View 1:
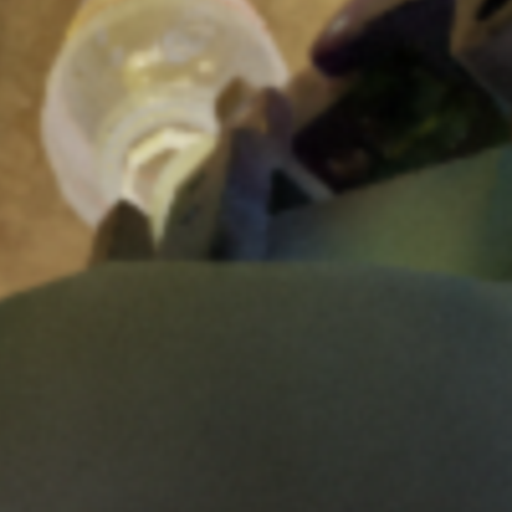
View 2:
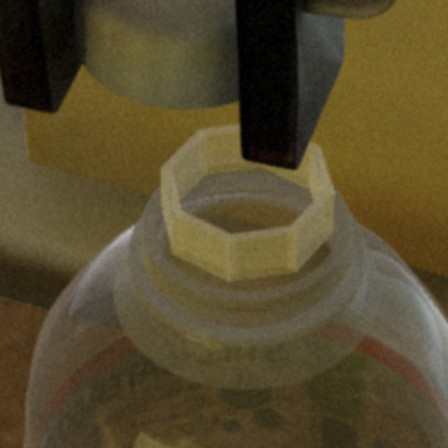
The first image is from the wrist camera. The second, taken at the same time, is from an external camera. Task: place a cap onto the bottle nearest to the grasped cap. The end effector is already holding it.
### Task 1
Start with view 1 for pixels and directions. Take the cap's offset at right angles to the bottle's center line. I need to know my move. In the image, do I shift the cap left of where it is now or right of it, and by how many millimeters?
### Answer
Left of it, 9 mm

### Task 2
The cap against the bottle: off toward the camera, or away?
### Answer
toward the camera

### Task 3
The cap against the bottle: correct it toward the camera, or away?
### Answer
away
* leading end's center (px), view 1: (227, 206)
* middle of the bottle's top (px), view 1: (177, 192)
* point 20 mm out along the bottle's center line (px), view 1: (180, 231)
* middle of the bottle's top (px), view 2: (246, 179)
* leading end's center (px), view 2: (186, 36)
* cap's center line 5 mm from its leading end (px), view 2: (186, 6)
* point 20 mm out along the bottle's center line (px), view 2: (246, 65)
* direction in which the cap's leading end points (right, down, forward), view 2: [-0.01, 0.77, 0.64]
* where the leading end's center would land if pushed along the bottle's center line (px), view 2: (189, 146)
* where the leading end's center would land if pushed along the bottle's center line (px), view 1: (220, 170)
